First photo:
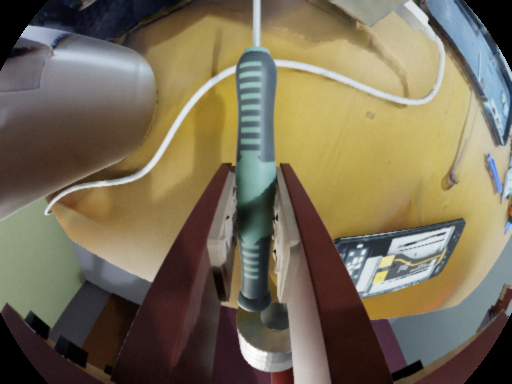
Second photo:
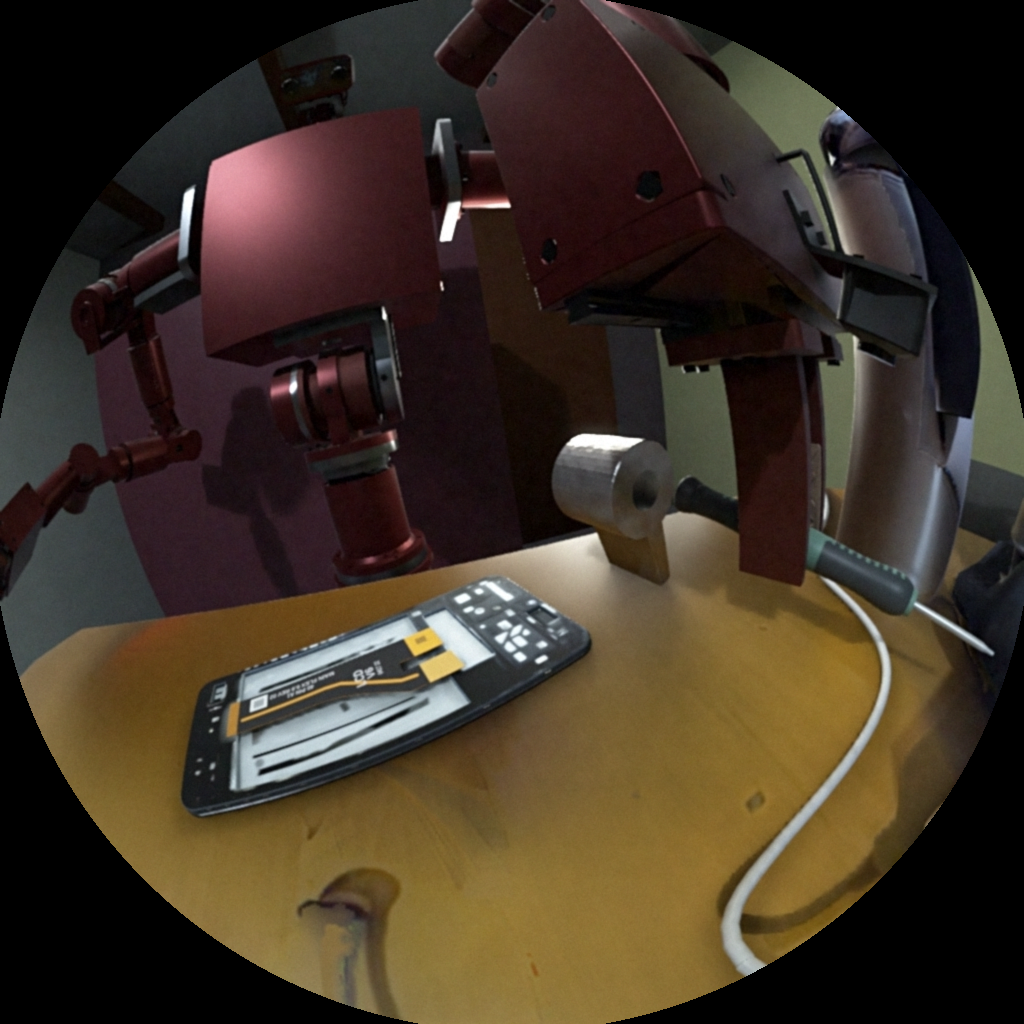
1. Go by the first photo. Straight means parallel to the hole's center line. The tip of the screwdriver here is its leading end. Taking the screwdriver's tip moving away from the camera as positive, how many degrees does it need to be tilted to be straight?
9°

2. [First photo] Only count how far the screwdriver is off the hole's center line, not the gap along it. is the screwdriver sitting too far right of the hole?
no

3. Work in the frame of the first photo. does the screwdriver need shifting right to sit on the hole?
yes

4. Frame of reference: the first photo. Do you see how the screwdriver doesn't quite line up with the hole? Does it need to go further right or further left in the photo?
It needs to go further right.
